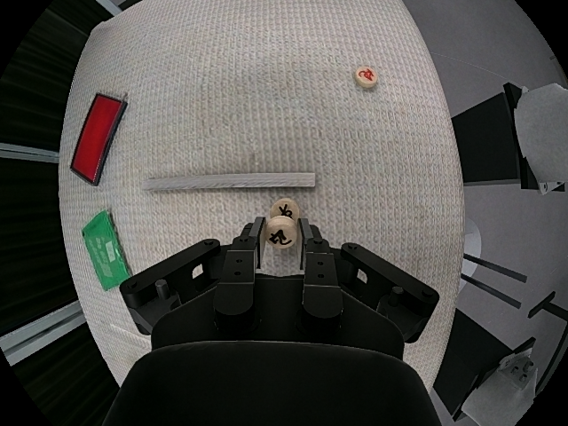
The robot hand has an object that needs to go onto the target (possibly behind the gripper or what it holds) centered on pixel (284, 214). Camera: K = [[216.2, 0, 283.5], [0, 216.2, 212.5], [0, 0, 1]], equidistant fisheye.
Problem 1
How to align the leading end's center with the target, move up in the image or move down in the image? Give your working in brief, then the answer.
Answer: Leading end at [281, 228], target at [284, 214]
Gap along the axis ≈ 9.1 mm
Pushed straight on, it lands at [282, 226]
Its miss has a component of 12.2 px down in the image
Scale that way ≈ 1.25 px/mm
Offset = 12.2 / 1.25 = 9.8 mm
Answer: Up

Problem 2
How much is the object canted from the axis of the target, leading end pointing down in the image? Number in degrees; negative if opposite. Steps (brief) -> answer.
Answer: Leading end at [281, 228]
10 mm back along its center line: [281, 236]
If it were straight, that would be at [280, 229]
The difference has a component of 6.4 px down in the image
At about 1.37 px/mm, that's 6.4 / 1.37 = 4.7 mm
Its tail end leans asin(4.7 / 10) = 28° that way, so its leading end points up in the image
Answer: -28
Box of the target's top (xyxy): [270, 199, 299, 228]
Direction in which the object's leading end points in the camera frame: [0.00, -0.53, 0.85]
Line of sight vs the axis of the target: 5 degrees
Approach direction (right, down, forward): [0.06, -0.07, 1.00]
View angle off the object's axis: 36 degrees
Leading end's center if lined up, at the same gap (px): [284, 215]
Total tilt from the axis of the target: 28 degrees
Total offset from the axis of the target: 10.0 mm
